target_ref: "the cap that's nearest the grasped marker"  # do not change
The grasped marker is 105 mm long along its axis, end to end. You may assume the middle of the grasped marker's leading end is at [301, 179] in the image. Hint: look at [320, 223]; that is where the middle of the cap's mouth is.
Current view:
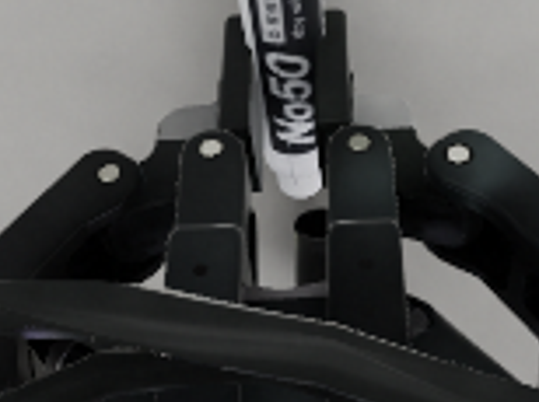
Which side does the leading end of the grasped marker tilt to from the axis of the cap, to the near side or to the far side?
far side

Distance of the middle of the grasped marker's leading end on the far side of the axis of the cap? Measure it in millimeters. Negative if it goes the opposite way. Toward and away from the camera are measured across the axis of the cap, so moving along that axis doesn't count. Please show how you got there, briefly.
Leading end at [301, 179], cap at [320, 223]
Gap along the axis ≈ 18.7 mm
Pushed straight in, it lands at [306, 231]
Its miss has a component of 6.6 px to the near side
Scale that way ≈ 2.16 px/mm
Offset = 6.6 / 2.16 = 3.1 mm
Answer: -3.1
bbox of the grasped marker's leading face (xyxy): [278, 162, 323, 198]
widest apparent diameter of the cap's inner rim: 46 px
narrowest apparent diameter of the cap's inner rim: 28 px
